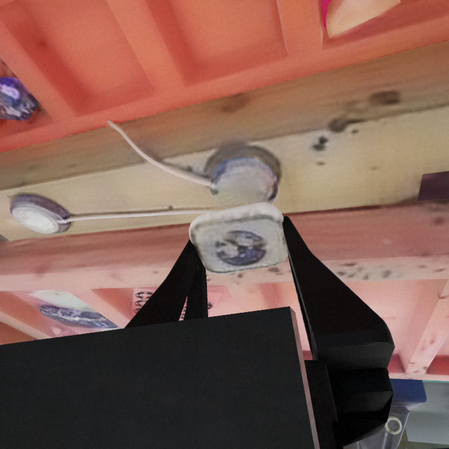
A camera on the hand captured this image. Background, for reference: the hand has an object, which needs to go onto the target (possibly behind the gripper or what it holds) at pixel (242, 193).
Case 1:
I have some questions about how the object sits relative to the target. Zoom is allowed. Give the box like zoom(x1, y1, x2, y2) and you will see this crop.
zoom(170, 120, 320, 270)
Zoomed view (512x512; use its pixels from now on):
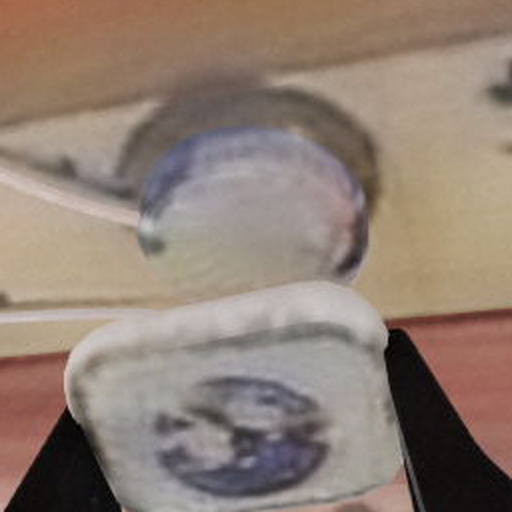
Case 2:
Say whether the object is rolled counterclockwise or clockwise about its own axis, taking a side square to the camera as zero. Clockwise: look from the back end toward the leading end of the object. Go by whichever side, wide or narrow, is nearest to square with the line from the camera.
counterclockwise
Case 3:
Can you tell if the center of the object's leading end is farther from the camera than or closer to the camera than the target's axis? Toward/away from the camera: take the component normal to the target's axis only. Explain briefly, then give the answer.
Leading end at (239, 386), target at (248, 251)
Gap along the axis ≈ 18.9 mm
Pushed straight on, it lands at (248, 290)
Its miss has a component of 38.4 px farther from the camera
Scale that way ≈ 4.28 px/mm
Offset = 38.4 / 4.28 = 9.0 mm
Final answer: farther
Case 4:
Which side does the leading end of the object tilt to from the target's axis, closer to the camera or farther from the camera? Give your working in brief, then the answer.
Leading end at (239, 386)
10 mm back along its center line: (240, 435)
If it were straight, that would be at (233, 442)
The difference has a component of 6.9 px closer to the camera
At about 3.83 px/mm, that's 6.9 / 3.83 = 1.8 mm
Its back end leans asin(1.8 / 10) = 10° that way, so its leading end points farther from the camera
Final answer: farther
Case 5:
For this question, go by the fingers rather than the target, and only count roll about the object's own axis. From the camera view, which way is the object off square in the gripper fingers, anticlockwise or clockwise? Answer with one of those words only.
anticlockwise
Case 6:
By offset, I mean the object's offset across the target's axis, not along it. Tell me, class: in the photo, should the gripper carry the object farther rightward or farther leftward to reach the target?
It should carry it farther leftward.
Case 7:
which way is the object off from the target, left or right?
right
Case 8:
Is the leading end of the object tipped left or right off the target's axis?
left
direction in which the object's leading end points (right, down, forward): [0.02, -0.68, 0.74]
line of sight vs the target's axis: 47 degrees
